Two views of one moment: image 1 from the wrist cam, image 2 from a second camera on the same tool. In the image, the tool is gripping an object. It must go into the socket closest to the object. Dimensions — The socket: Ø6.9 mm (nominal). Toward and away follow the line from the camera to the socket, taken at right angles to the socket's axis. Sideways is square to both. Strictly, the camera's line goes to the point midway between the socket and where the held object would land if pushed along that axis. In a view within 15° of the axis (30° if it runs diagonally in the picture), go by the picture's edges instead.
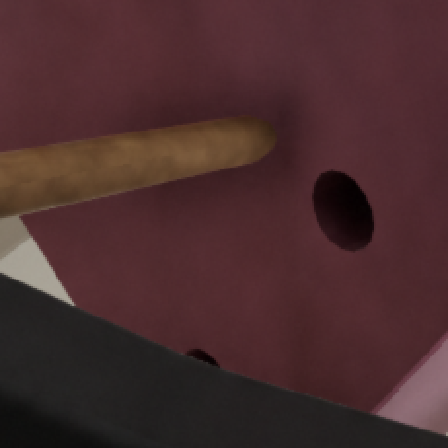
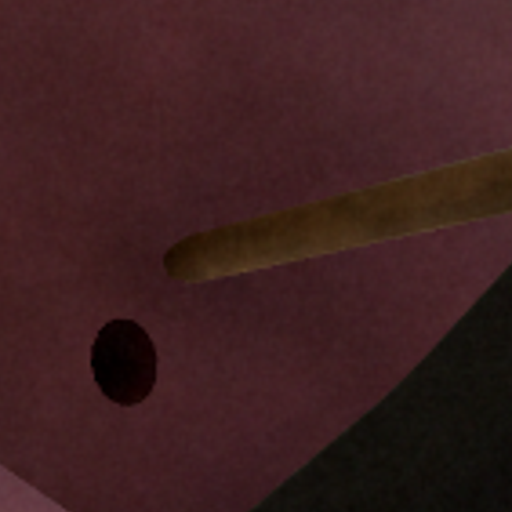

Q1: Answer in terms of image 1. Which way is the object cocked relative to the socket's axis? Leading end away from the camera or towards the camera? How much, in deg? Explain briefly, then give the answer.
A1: Leading end at (265, 135)
20 mm back along its center line: (85, 169)
If it were straight, that would be at (79, 207)
The difference has a component of 16.5 px towards the camera
At about 7.07 px/mm, that's 16.5 / 7.07 = 2.3 mm
Its rear end leans asin(2.3 / 20) = 7° that way, so its leading end points away from the camera
Answer: Away, 7°
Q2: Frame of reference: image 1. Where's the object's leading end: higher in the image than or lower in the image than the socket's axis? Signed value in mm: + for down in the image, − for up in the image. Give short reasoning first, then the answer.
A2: Leading end at (265, 135), socket at (342, 211)
Gap along the axis ≈ 1.7 mm
Pushed straight in, it lands at (279, 130)
Its miss has a component of 99.3 px up in the image
Scale that way ≈ 12.13 px/mm
Offset = 99.3 / 12.13 = 8.2 mm
Answer: -8.2
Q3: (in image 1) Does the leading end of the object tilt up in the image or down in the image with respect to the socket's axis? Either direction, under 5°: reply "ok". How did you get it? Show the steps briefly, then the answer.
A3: Leading end at (265, 135)
20 mm back along its center line: (85, 169)
If it were straight, that would be at (79, 207)
The difference has a component of 31.9 px up in the image
At about 13.1 px/mm, that's 31.9 / 13.1 = 2.4 mm
Its rear end leans asin(2.4 / 20) = 7° that way, so its leading end points down in the image
Answer: Down
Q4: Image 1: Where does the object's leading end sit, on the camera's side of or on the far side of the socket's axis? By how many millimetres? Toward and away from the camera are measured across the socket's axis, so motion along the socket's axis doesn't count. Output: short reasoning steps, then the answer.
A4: Image 1: leading end at (265, 135), socket at (342, 211)
Image 2: leading end at (173, 263), socket at (125, 361)
Let g be the gap along the axis, d the offset away from image 1's camera, and s the offset downward in image 1
s ≈ -8.2 mm
In image 1 it looks 3.3 mm out along the axis: 0.76 g + 0.65 d + 0.03 s = 3.3
In image 2 it looks 5.5 mm out along the axis: 0.68 g - 0.32 d - 0.66 s = 5.5
Solving: g = 1.7 mm, d = 3.4 mm
Answer: Far side, 3.4 mm
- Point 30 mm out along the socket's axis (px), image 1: (54, 339)
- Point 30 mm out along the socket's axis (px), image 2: (409, 278)
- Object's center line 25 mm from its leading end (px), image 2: (432, 199)
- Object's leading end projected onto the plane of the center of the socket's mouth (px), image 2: (158, 268)
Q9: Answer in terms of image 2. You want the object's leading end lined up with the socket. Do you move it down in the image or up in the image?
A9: Down
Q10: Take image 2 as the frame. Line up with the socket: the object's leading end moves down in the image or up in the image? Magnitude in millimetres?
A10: Down, 6.4 mm
